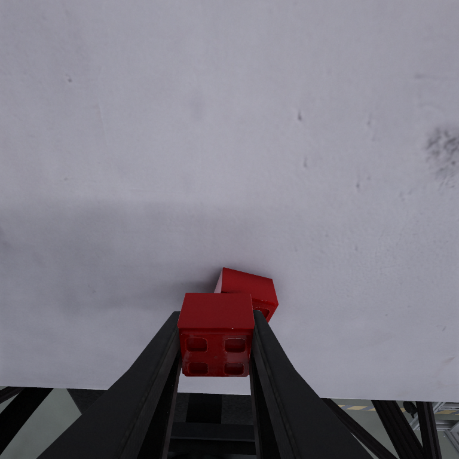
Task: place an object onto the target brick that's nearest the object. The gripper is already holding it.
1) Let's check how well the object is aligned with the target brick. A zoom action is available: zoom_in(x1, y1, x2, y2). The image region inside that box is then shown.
zoom_in(100, 190, 310, 400)
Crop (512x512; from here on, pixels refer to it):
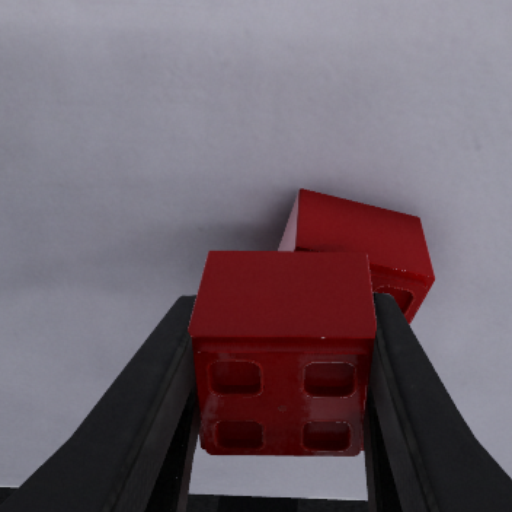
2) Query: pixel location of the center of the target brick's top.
(345, 318)
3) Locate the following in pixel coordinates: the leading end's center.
(288, 307)
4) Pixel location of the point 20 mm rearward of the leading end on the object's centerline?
(282, 403)
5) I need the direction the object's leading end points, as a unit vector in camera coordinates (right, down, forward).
[0.00, -0.44, 0.90]
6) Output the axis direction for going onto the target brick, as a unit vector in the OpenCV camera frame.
[0.01, -0.46, 0.89]
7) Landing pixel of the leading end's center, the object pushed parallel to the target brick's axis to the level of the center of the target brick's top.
(289, 295)
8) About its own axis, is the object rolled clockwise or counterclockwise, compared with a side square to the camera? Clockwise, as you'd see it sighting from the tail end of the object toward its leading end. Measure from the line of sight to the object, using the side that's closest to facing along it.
counterclockwise
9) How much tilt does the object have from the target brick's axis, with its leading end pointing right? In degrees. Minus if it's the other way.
-0.9
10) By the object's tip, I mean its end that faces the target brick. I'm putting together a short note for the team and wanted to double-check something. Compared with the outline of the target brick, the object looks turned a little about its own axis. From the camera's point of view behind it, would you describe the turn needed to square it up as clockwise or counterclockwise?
Clockwise
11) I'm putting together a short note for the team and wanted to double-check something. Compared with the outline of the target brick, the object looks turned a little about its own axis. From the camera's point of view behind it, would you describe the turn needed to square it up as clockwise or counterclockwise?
Clockwise
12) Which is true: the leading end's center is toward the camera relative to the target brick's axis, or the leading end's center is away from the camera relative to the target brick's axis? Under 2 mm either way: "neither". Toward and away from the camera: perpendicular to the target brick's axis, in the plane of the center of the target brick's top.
toward
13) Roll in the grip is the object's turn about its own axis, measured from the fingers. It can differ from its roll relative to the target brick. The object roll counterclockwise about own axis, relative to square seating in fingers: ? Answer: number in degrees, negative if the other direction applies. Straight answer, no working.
1.0
